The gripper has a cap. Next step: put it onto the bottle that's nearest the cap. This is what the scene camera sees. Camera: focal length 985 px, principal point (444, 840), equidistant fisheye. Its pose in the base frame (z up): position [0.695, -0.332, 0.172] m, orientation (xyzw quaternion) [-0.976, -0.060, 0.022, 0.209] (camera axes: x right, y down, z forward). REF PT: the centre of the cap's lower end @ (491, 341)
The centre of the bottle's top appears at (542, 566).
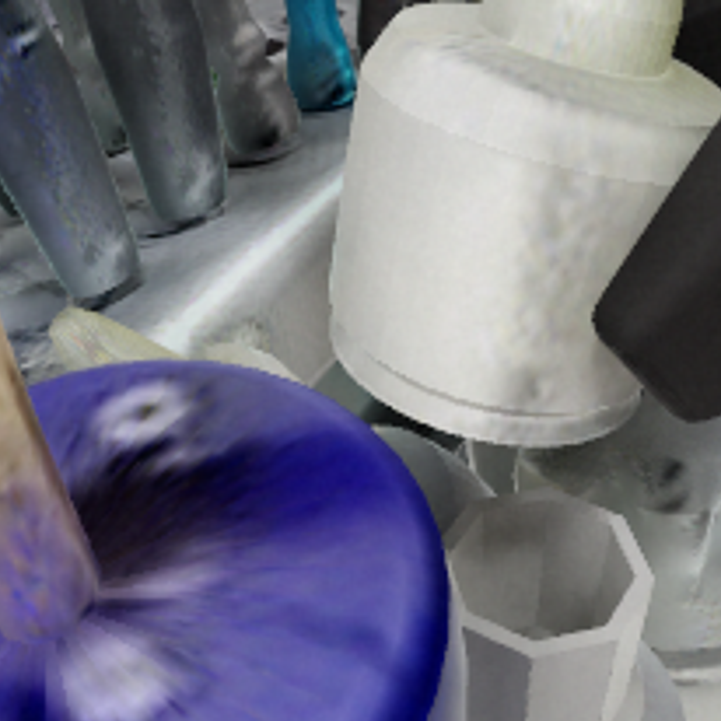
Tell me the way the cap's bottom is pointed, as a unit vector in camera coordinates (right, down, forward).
[-0.19, 0.45, 0.87]
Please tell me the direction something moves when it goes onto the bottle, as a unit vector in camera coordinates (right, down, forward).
[0.02, 0.41, 0.91]
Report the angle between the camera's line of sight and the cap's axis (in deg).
58
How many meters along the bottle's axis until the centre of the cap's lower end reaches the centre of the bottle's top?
0.019 m
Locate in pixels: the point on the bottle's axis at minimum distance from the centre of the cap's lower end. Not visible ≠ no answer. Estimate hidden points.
(560, 380)
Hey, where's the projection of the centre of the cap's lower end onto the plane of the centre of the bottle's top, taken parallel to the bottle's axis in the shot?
(486, 527)
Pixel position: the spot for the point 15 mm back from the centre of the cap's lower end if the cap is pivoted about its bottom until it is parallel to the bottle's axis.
(495, 149)
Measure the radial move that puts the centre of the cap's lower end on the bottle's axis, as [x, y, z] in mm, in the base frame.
[4.9, -3.7, 0.0]
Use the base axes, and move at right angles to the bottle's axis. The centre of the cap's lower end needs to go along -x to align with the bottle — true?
No
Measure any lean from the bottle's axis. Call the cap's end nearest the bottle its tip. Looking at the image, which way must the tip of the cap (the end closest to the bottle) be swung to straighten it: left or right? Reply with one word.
right
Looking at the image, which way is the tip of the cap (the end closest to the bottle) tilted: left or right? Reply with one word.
left
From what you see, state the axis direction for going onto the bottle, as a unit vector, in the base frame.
[0.00, 0.00, -1.00]
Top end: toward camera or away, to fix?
toward
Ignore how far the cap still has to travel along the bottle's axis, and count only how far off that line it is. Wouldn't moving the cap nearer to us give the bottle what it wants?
Yes
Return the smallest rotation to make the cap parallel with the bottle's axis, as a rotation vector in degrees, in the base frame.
[5, -12, 0]
